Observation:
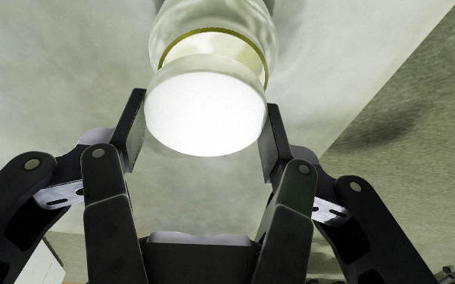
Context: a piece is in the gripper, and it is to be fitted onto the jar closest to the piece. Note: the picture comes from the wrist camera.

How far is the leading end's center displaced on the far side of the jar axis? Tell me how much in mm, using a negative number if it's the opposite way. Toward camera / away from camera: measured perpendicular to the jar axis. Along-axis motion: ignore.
10.9
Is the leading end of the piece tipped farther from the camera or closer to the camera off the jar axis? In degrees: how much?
4 degrees closer
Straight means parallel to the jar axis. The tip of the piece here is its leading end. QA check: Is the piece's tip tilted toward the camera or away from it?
The tip is tilted 4° toward the camera.
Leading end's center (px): (206,104)
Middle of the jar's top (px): (212,82)
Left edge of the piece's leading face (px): (147,102)
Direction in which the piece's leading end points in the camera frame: [0.01, -0.72, 0.70]
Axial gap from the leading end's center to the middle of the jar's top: 5.6 mm
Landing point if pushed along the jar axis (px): (206,98)
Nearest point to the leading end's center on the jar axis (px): (212,88)
